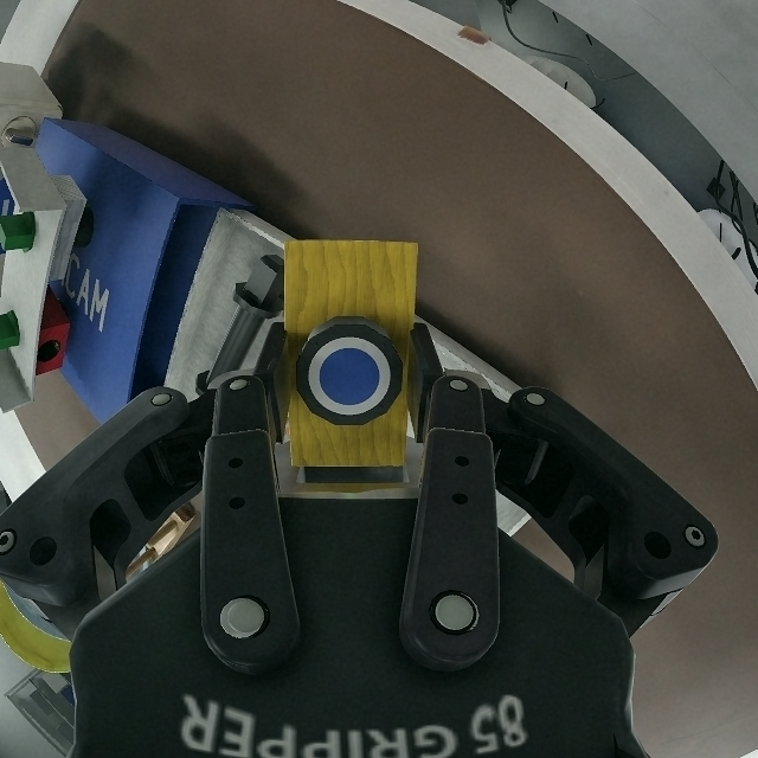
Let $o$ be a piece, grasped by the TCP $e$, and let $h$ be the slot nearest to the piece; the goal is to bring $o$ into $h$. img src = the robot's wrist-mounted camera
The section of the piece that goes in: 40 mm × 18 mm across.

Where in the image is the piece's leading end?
(347, 454)
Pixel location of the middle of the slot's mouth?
(352, 469)
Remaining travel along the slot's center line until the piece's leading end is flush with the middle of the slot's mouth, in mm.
6 mm
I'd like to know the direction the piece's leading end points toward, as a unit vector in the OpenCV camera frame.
[-0.03, 0.95, 0.32]
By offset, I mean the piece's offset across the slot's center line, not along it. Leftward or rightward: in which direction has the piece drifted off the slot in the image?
Leftward
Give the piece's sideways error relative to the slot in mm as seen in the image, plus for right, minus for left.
-2 mm
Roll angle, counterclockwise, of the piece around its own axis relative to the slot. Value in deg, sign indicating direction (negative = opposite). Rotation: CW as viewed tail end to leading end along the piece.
3
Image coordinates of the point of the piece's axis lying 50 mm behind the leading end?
(349, 320)
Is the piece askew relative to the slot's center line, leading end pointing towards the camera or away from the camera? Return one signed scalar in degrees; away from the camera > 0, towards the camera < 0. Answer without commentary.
1
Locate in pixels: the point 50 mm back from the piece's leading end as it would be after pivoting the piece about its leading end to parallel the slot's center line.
(345, 319)
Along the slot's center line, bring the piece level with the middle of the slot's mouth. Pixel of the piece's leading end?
(348, 468)
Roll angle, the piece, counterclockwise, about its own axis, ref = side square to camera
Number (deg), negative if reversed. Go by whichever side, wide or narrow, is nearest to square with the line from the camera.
1
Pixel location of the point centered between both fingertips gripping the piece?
(349, 347)
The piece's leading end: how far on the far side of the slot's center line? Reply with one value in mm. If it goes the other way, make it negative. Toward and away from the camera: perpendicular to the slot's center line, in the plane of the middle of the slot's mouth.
1
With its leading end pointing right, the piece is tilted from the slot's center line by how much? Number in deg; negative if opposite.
-1
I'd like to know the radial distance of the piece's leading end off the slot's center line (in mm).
2 mm
